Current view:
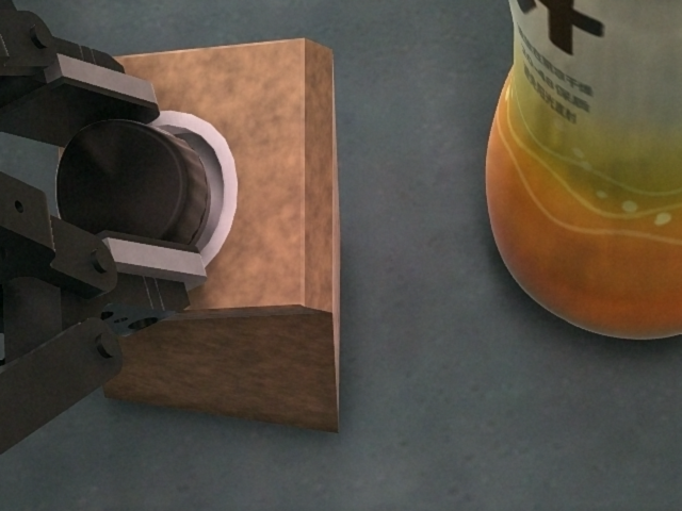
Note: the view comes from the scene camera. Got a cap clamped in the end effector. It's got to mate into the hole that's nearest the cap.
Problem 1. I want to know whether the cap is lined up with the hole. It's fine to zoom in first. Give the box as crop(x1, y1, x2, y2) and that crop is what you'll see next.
crop(20, 70, 280, 330)
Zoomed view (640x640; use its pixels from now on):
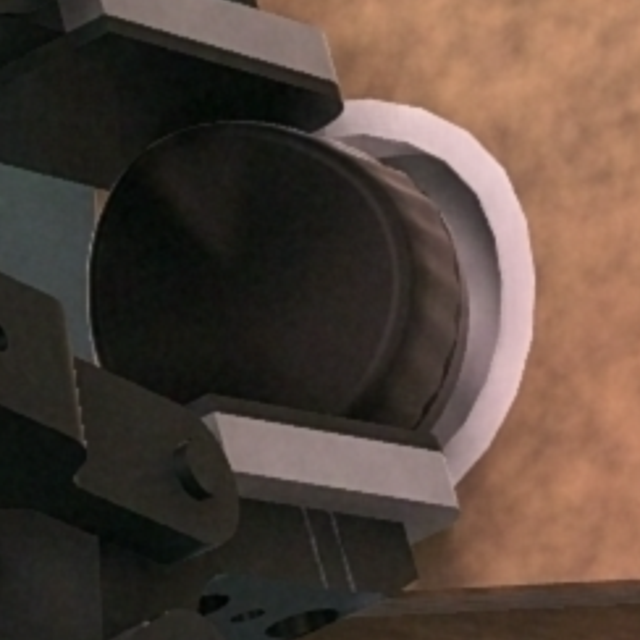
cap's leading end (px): (301, 327)
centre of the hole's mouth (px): (336, 314)
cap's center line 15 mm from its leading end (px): (243, 291)
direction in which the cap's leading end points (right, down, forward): [0.25, 0.18, 0.95]
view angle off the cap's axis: 22°
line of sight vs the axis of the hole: 30°
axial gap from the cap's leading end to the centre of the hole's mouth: 6 mm
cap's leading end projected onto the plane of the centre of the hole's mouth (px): (335, 336)
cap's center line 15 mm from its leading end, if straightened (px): (213, 304)
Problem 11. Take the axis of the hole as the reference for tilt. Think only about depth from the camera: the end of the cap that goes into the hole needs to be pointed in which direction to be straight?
Toward the camera
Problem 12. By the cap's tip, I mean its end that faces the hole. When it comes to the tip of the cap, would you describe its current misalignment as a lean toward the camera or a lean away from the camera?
Away
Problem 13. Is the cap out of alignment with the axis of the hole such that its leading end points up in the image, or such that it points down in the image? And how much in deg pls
down, 6°
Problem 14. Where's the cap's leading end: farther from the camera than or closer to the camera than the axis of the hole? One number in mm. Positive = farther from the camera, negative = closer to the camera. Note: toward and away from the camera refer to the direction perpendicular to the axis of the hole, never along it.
-1
